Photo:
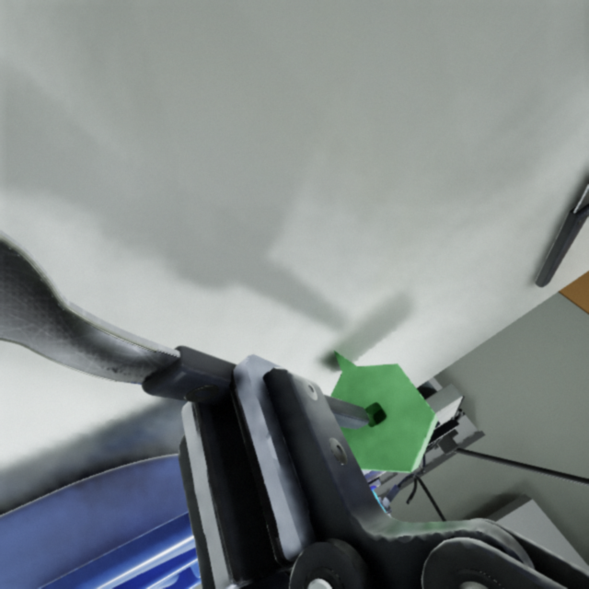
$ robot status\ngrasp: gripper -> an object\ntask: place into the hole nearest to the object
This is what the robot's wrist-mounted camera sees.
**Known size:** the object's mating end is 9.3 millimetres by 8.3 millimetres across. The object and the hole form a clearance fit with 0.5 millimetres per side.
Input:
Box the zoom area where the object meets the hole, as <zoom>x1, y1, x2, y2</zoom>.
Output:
<zoom>300, 370, 400, 470</zoom>
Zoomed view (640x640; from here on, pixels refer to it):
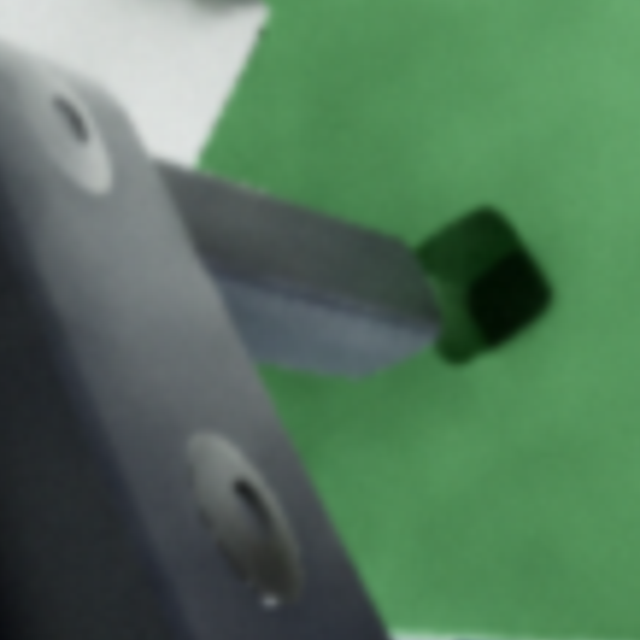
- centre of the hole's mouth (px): (471, 284)
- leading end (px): (386, 310)
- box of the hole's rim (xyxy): [397, 207, 552, 364]
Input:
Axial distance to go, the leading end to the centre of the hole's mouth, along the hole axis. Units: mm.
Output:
Can't tell exactly from nearly end-on: roughly 5 to 23 mm. A look from the side would help.
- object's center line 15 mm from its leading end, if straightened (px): (333, 297)
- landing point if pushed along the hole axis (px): (408, 316)
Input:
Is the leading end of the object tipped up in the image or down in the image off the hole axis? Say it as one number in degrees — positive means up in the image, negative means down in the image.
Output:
-2.1
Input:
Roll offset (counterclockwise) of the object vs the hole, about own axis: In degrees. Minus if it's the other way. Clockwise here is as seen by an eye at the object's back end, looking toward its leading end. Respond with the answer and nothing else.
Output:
-6.5
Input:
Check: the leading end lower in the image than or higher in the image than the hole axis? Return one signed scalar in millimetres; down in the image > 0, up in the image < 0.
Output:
2.2
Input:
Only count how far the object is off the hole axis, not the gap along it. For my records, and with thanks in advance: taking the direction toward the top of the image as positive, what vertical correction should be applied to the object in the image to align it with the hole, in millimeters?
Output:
+2.2 mm
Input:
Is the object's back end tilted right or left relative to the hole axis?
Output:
left
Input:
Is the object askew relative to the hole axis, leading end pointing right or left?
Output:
right
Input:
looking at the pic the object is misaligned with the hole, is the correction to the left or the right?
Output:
to the right
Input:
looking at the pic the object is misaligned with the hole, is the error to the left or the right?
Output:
to the left
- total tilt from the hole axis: 7.3 degrees
